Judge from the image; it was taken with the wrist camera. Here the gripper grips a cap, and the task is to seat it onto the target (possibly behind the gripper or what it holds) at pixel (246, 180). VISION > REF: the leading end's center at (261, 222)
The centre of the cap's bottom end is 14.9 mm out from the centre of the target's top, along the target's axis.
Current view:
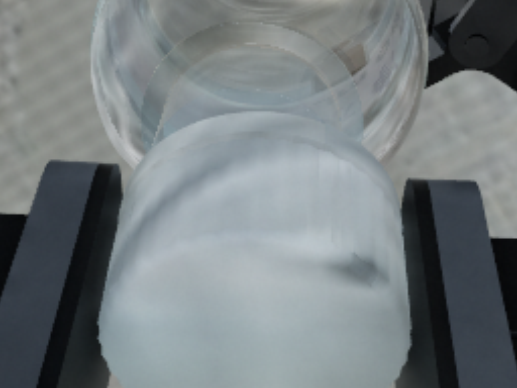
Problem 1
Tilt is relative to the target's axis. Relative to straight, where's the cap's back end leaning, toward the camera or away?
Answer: It's leaning away from the camera.

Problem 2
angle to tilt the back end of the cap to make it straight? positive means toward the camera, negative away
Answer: +16°

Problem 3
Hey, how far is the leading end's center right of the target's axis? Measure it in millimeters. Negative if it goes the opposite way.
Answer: 2

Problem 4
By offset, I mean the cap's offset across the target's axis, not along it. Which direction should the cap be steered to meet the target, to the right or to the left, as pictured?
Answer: It should be steered to the left.

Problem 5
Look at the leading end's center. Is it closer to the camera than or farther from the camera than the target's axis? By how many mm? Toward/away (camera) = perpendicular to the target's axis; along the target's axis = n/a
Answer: Closer, 3 mm

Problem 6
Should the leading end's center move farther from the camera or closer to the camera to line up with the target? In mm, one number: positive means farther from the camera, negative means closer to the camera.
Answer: 3
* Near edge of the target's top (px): (254, 86)
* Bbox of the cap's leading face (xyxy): [121, 111, 399, 317]
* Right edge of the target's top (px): (346, 190)
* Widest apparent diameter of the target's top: 201 px
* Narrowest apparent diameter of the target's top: 181 px
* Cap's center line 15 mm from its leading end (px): (256, 338)
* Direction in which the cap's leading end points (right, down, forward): [0.01, -0.52, 0.86]
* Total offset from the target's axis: 4 mm
